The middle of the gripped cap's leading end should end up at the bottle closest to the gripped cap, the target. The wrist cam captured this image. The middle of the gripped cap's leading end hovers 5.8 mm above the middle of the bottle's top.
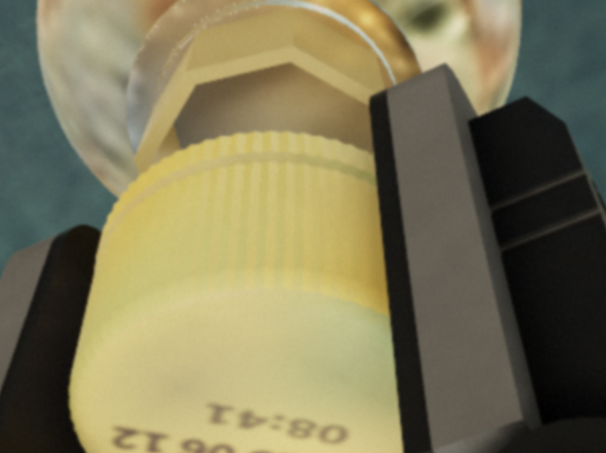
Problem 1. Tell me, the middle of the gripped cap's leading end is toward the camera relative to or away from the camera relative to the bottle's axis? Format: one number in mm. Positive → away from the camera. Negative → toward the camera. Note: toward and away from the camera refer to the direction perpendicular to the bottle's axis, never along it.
+6
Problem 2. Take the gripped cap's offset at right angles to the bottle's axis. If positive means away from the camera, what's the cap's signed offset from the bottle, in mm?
+6 mm
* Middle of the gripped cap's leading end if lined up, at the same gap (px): (271, 205)
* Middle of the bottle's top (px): (273, 176)
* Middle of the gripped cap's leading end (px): (274, 267)
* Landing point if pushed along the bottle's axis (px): (276, 236)
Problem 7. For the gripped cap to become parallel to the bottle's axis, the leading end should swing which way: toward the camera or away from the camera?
Away
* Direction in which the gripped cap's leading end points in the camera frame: [-0.01, -0.56, 0.83]
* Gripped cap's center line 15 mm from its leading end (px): (269, 409)
